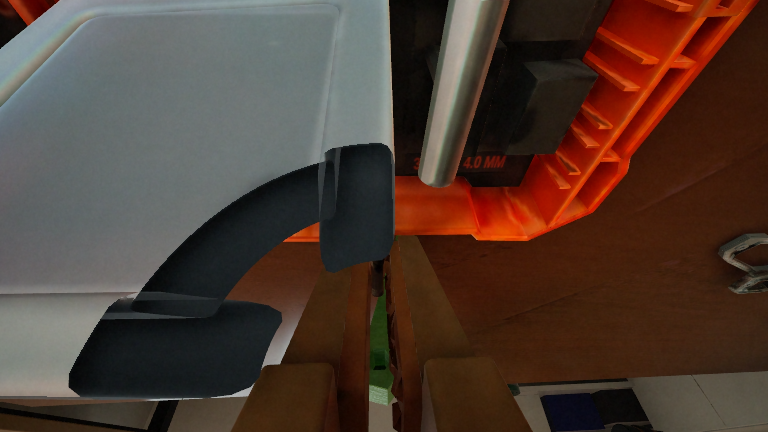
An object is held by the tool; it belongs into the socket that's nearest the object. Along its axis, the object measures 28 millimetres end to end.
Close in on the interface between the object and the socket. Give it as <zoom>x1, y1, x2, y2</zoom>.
<zoom>310, 260, 460, 410</zoom>
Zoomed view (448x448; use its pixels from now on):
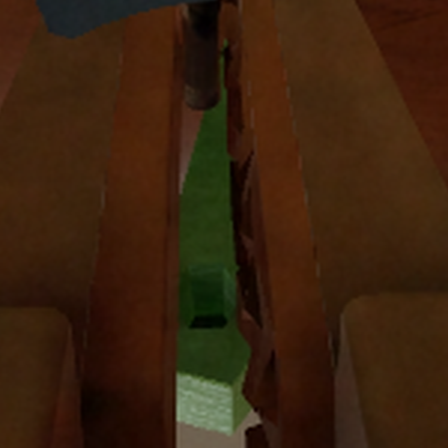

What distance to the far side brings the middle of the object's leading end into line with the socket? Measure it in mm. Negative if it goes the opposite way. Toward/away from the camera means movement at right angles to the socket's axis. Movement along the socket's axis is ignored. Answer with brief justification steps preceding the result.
Leading end at [202, 101], socket at [206, 295]
Gap along the axis ≈ 19.2 mm
Pushed straight in, it lands at [207, 196]
Its miss has a component of 98.2 px to the far side
Scale that way ≈ 11.57 px/mm
Offset = 98.2 / 11.57 = 8.5 mm
So: -8.5

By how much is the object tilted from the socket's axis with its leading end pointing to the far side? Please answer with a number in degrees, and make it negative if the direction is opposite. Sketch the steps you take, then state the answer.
If it were straight, the object would be seen about 26° from end-on
It's seen about 51° from end-on
Its back end leans 51 - 26 = 25° to the far side, so its leading end points to the near side
So: -25
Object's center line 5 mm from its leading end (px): [200, 46]
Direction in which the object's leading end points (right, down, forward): [0.01, 0.92, 0.40]
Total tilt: 25 degrees
